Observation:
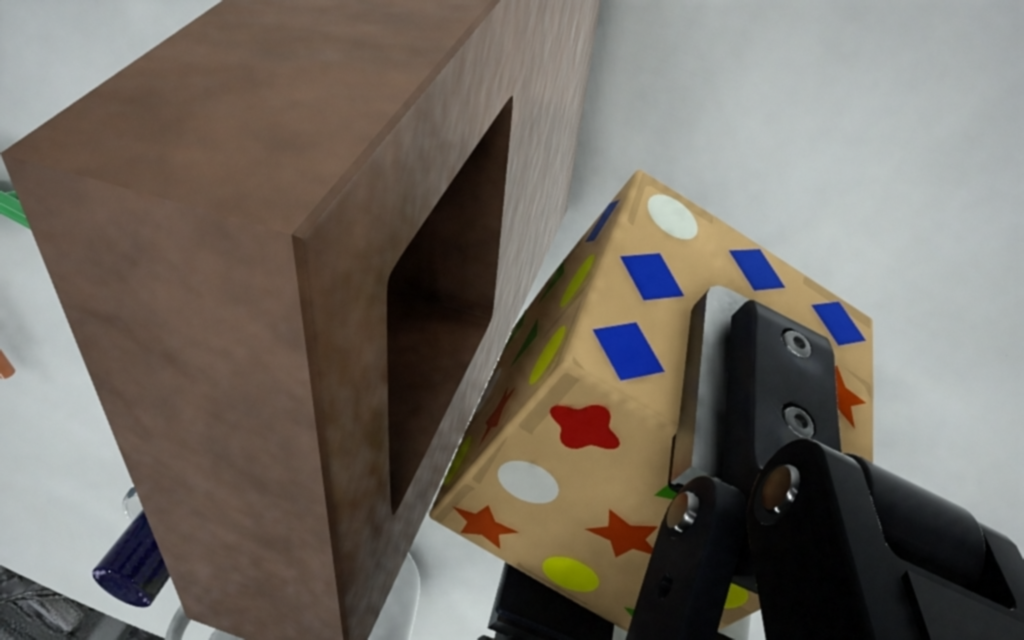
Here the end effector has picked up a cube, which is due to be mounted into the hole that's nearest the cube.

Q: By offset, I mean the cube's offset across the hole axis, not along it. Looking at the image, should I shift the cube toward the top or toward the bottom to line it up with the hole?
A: Shift it toward the top of the image.

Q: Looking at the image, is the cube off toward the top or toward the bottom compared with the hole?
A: It's off toward the bottom of the image.

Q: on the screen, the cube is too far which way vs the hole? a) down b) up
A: a

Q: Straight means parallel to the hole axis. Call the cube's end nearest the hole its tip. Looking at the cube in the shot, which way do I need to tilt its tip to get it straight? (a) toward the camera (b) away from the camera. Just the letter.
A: b

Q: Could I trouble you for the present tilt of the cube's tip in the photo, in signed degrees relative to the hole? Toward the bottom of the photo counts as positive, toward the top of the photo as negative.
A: -15°

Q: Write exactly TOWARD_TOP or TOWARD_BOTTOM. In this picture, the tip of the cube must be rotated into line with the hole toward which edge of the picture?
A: TOWARD_BOTTOM
